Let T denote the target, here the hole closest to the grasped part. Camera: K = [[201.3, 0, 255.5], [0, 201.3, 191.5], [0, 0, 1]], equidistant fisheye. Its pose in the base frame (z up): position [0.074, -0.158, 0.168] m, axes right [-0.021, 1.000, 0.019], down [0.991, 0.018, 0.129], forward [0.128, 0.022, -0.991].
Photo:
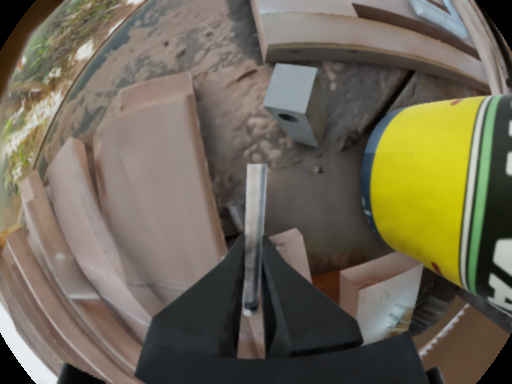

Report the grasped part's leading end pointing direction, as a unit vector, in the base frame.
[-1.00, 0.02, -0.01]
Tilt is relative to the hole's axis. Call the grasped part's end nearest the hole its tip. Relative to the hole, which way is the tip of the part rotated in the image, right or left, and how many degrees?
Left, 15 degrees
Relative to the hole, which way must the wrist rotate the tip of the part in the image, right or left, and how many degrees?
Right, 15 degrees
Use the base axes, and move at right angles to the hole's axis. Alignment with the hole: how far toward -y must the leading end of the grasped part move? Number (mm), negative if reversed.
-8.5
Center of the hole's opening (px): (288, 118)
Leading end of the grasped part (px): (257, 163)
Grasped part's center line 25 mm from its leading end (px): (255, 209)
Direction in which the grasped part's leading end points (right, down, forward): [0.04, -0.99, -0.11]
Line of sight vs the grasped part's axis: 88°
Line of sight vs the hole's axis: 74°
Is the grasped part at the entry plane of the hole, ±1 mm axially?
No
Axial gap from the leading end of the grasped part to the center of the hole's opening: 28.7 mm
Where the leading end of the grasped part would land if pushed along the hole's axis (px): (273, 113)
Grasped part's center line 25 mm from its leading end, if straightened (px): (243, 207)
